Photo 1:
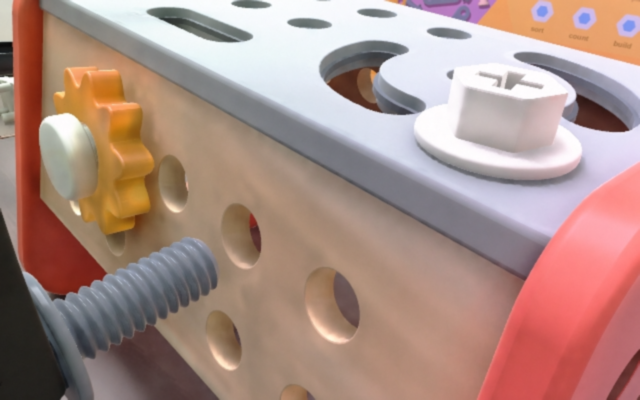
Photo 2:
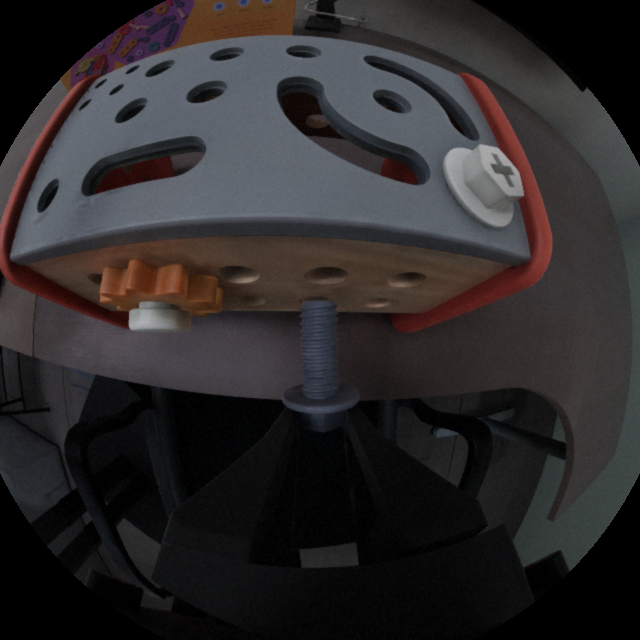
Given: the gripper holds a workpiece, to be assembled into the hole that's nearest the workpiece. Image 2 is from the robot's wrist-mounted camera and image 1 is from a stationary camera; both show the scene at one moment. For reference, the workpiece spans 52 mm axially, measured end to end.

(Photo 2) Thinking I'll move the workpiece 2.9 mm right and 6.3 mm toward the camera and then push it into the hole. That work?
Not yet. Swing the workpiece's rear end 15° toward the camera, pivoting on its leading end. Then make that move, and slide it straight in.
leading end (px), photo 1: x=206, y=261
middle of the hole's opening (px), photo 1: x=240, y=236
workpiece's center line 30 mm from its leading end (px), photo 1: x=96, y=318
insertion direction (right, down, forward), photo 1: [0.71, -0.14, 0.69]
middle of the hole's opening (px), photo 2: x=326, y=276
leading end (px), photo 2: x=319, y=301
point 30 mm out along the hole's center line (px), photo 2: x=328, y=353
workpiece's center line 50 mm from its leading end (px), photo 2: x=322, y=417
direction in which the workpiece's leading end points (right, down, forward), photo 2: [-0.02, -1.00, -0.03]
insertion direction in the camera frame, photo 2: [-0.02, -0.97, 0.22]
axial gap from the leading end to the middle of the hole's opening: 8.4 mm
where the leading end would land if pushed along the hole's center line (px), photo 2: x=319, y=282
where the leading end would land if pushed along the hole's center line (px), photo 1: x=232, y=254
